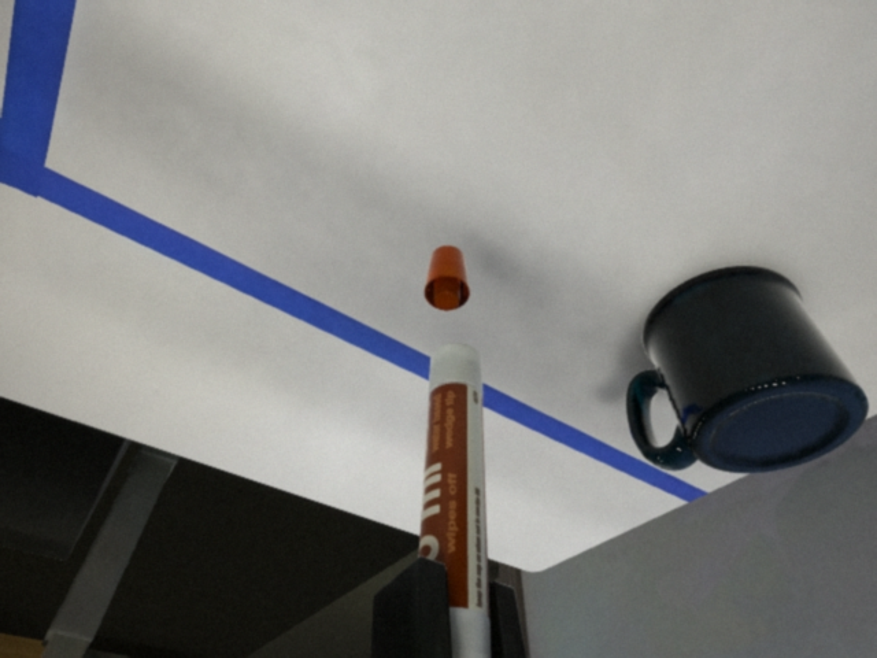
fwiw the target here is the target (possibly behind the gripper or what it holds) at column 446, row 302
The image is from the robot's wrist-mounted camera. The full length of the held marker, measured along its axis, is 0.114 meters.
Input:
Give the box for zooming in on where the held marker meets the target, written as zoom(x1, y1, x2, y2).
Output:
zoom(360, 240, 570, 450)
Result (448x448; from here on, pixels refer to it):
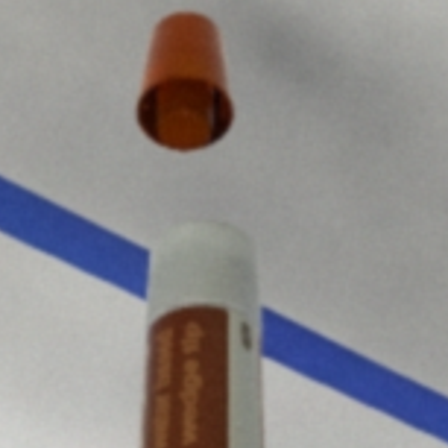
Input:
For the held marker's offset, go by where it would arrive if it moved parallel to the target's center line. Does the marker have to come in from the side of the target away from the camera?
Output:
No
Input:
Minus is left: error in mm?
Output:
4 mm
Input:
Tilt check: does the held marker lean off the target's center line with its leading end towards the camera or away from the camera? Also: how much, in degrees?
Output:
0.2° towards
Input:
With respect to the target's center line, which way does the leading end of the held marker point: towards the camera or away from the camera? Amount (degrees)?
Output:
0.2° towards
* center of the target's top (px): (184, 133)
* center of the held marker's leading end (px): (204, 257)
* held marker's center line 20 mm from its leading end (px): (202, 357)
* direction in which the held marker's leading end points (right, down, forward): [0.04, -0.69, 0.72]
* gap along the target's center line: 33 mm
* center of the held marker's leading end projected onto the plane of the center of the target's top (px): (204, 124)
